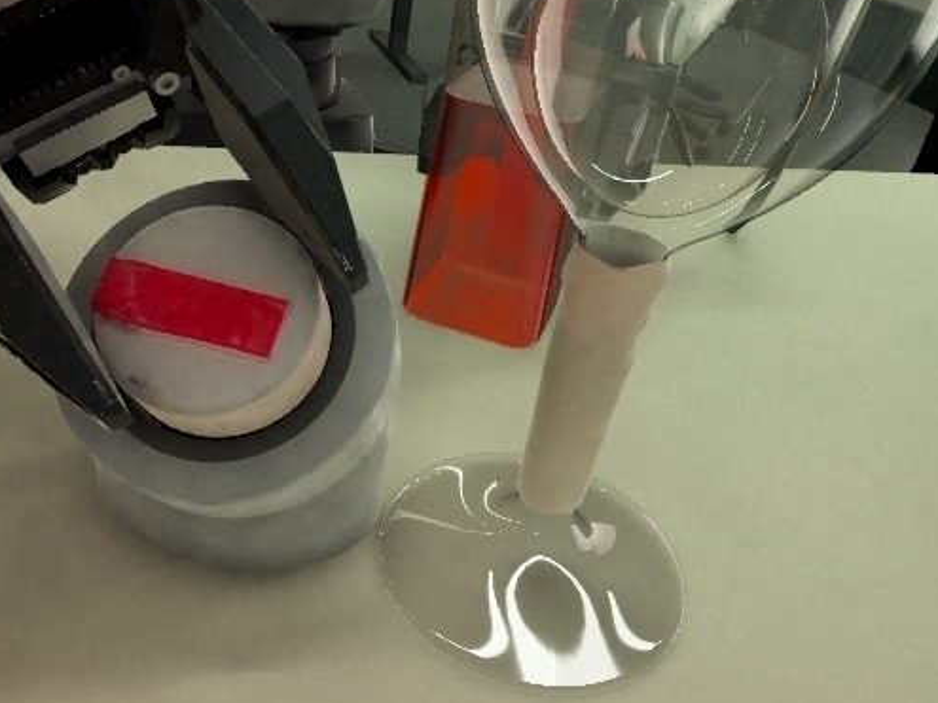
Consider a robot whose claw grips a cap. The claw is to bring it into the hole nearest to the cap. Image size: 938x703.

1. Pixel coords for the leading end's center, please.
(225, 333)
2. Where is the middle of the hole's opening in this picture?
(223, 331)
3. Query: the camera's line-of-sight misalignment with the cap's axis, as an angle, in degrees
23°
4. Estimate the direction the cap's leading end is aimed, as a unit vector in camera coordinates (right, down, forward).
[-0.01, 0.31, 0.95]
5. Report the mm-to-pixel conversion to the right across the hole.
5.3
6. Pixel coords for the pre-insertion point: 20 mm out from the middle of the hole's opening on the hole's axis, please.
(192, 291)
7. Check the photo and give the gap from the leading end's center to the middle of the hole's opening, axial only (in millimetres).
2.7 mm
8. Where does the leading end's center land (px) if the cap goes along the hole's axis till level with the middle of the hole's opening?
(229, 338)
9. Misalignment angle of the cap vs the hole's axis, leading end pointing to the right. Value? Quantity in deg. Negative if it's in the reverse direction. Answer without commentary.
-1
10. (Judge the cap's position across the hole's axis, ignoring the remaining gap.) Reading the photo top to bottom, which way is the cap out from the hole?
Toward the bottom
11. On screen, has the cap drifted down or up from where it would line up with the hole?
Down
